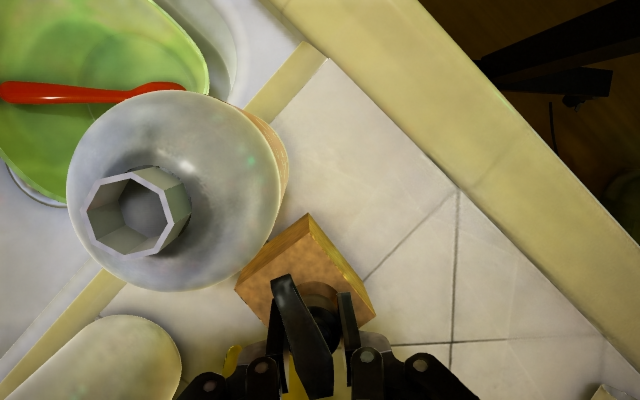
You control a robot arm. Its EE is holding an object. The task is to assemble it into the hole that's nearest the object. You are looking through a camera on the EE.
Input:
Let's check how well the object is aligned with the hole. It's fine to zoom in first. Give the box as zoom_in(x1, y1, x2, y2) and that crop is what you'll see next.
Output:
zoom_in(210, 210, 400, 400)
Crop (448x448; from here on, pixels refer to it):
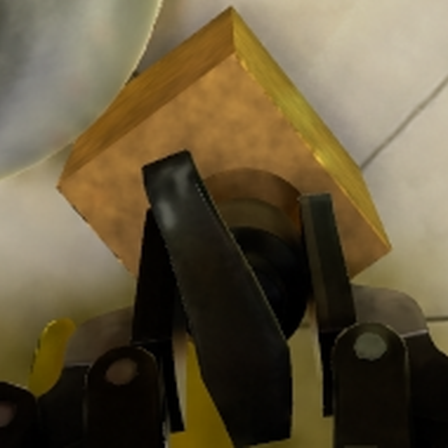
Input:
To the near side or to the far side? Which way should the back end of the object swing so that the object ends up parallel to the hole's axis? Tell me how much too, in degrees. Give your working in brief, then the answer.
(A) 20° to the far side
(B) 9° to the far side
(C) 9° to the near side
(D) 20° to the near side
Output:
Leading end at (243, 258)
50 mm back along its center line: (245, 362)
If it were straight, that would be at (252, 410)
The difference has a component of 46.2 px to the near side
At about 5.64 px/mm, that's 46.2 / 5.64 = 8.2 mm
Its back end leans asin(8.2 / 50) = 9° that way, so its leading end points to the far side
Final answer: B
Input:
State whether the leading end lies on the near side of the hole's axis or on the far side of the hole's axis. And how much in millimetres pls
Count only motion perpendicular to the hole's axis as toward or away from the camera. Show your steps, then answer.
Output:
Leading end at (243, 258), hole at (242, 236)
Gap along the axis ≈ 5.9 mm
Pushed straight in, it lands at (242, 245)
Its miss has a component of 8.5 px to the far side
Scale that way ≈ 4.19 px/mm
Offset = 8.5 / 4.19 = 2.0 mm
Final answer: 2.0 mm to the far side
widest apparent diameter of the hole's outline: 145 px
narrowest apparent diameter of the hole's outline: 134 px
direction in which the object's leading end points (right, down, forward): [-0.03, -0.01, 1.00]
